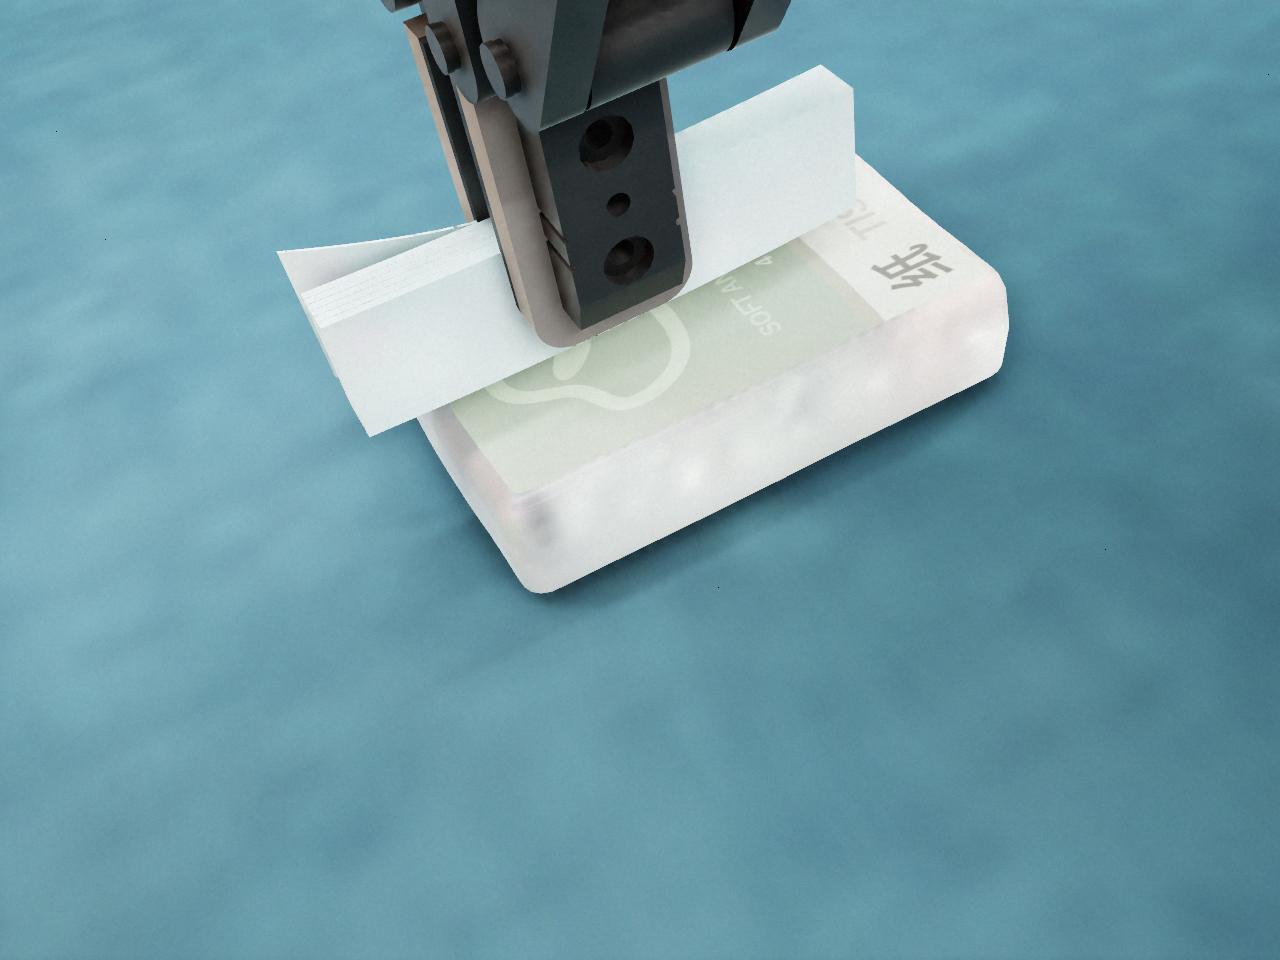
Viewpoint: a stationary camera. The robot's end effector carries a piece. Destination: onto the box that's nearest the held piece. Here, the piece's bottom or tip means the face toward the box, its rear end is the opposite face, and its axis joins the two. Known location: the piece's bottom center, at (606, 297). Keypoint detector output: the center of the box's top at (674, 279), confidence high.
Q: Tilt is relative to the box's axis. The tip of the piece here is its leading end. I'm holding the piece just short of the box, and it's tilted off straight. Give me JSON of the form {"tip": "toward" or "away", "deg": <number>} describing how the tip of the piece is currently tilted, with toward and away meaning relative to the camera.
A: {"tip": "away", "deg": 2}

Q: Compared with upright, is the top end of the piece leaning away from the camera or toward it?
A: toward

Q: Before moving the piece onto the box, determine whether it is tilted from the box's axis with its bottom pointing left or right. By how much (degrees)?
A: 1° right

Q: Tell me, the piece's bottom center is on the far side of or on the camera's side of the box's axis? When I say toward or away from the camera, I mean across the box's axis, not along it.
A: Camera's side
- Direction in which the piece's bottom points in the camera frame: [0.15, 0.66, 0.74]
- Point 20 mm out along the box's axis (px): (654, 157)
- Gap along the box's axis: 3.4 mm
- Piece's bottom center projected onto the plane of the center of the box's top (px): (610, 316)
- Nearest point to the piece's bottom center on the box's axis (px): (671, 260)
